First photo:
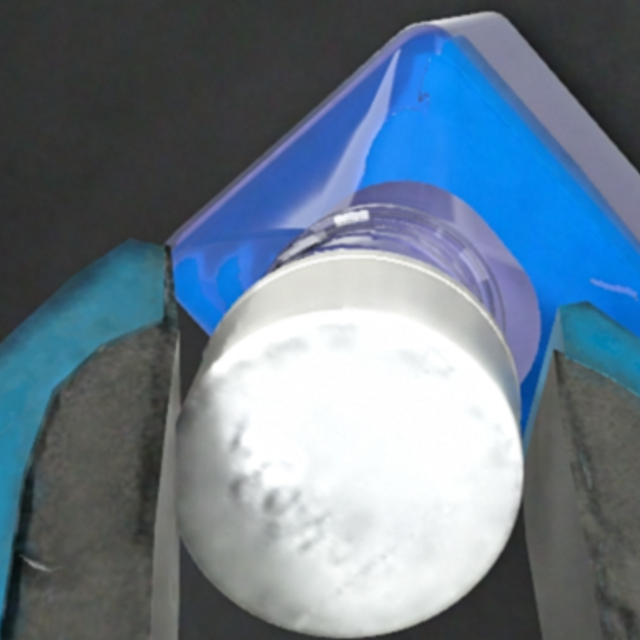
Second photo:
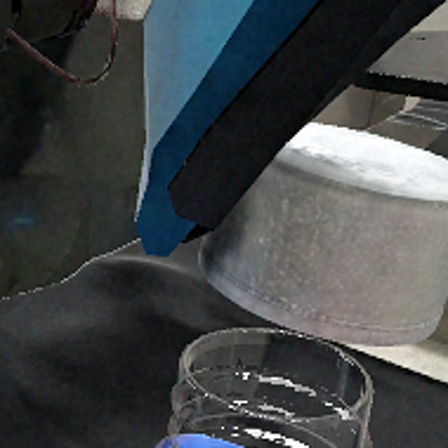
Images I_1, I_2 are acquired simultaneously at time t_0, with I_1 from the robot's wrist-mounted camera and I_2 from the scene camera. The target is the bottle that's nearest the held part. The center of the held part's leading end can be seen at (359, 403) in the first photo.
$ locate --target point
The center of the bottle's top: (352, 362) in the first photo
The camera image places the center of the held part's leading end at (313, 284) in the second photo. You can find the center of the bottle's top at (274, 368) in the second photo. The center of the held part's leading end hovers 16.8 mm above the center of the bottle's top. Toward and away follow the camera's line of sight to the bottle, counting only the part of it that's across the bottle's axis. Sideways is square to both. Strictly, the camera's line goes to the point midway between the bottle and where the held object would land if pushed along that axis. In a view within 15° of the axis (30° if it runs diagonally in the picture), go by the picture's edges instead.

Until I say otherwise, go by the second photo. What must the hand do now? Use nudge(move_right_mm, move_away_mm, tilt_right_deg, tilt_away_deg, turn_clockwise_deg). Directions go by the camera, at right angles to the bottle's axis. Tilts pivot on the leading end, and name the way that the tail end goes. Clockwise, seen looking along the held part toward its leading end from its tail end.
nudge(-3.7, -2.0, -7, -1, 0)
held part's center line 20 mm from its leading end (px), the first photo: (347, 470)
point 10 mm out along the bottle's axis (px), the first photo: (338, 383)
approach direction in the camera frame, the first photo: [0.05, -0.18, 0.98]
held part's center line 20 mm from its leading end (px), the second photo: (352, 176)
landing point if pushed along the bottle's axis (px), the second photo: (296, 367)
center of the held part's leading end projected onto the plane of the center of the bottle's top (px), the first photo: (382, 365)
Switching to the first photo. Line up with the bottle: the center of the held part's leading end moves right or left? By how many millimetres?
left, 4.2 mm
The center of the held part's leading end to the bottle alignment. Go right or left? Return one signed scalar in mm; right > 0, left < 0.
-4.2
